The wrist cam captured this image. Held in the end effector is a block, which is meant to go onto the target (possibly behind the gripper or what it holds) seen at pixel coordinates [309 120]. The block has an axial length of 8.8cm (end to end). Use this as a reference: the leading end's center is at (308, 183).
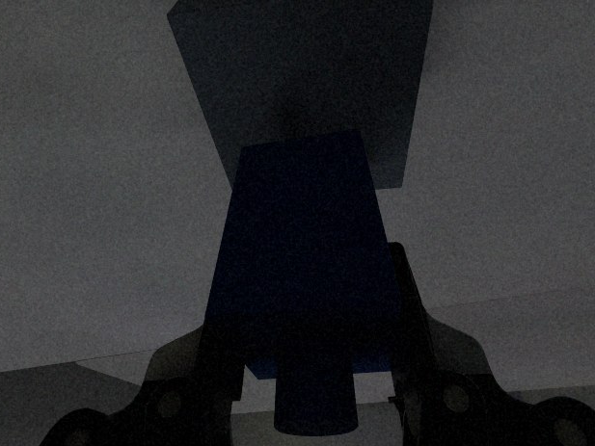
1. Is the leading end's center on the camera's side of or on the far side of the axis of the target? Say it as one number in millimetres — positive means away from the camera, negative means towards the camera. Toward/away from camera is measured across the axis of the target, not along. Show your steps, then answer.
Leading end at (308, 183), target at (309, 120)
Gap along the axis ≈ 25.4 mm
Pushed straight on, it lands at (308, 147)
Its miss has a component of 27.0 px away from the camera
Scale that way ≈ 1.93 px/mm
Offset = 27.0 / 1.93 = 14.0 mm
So: +14.0

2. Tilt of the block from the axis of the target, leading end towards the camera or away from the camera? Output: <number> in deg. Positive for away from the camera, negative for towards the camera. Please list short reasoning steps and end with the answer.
Leading end at (308, 183)
50 mm back along its center line: (311, 286)
If it were straight, that would be at (311, 289)
The difference has a component of 3.7 px towards the camera
At about 1.6 px/mm, that's 3.7 / 1.6 = 2.3 mm
Its rear end leans asin(2.3 / 50) = 3° that way, so its leading end points away from the camera
So: +3

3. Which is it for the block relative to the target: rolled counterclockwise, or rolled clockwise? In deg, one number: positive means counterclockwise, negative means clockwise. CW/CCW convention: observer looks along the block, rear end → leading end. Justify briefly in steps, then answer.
Across its leading end, its midline runs from (257, 191) to (362, 176)
Matched to the target, that would run from (256, 188) to (362, 179)
So it's rolled about 4° counterclockwise
So: +4

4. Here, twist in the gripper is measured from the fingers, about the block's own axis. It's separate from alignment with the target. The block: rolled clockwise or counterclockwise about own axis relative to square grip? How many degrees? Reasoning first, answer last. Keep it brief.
Across its leading end, its midline runs from (257, 191) to (362, 176)
Square in the fingers, that would run from (256, 187) to (362, 180)
So it's rolled about 5° counterclockwise
So: 5 degrees counterclockwise

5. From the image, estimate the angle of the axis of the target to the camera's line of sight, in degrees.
31

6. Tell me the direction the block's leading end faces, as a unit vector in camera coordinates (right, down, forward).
[0.00, -0.74, 0.67]

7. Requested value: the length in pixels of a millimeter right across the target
2.3

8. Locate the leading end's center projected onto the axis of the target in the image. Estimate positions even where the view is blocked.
(310, 156)

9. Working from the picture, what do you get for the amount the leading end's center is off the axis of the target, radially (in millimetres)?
14.0
